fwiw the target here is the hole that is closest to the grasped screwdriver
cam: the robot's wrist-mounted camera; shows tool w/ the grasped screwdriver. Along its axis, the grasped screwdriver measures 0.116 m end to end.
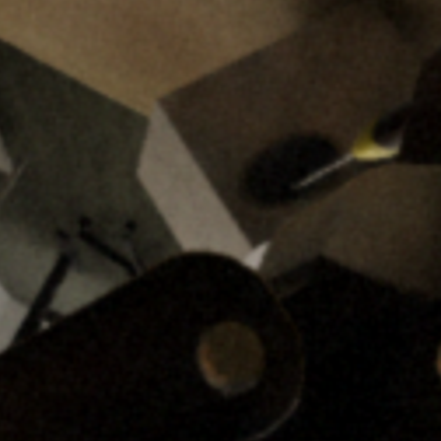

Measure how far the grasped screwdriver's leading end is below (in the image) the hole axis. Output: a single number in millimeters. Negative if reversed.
5.9

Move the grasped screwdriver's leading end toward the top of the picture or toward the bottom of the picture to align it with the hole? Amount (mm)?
up, 5.9 mm

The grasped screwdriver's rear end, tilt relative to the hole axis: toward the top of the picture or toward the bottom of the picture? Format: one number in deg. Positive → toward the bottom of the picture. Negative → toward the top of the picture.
1

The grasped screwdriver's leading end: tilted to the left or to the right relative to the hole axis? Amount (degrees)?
left, 12°

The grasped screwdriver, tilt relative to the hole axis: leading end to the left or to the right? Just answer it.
left

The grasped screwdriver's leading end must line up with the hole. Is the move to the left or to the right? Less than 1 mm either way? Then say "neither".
right

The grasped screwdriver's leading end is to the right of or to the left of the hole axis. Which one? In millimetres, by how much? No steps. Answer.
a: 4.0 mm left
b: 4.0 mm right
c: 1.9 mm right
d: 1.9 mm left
d
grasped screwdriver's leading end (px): (288, 188)
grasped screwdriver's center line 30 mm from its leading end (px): (382, 137)
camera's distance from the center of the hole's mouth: 15.4 cm
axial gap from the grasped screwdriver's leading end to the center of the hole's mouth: 6.6 mm
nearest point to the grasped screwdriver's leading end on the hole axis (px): (301, 157)
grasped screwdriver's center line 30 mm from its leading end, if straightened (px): (339, 126)
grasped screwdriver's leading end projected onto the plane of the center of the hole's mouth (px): (280, 199)
